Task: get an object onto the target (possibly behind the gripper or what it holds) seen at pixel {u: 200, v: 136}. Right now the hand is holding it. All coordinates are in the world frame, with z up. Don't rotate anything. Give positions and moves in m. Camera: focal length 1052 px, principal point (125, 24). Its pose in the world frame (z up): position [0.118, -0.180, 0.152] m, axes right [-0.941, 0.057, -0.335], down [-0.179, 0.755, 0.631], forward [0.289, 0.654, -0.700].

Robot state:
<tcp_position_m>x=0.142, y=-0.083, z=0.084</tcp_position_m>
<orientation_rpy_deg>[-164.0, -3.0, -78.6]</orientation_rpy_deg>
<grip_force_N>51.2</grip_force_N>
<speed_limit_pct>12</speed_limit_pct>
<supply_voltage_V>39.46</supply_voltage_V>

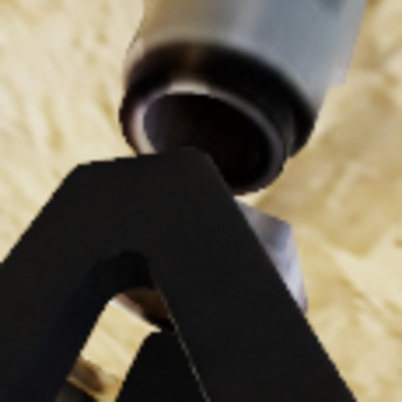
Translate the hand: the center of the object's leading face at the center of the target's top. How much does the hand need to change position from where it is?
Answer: x=0.003, y=-0.003, z=-0.014
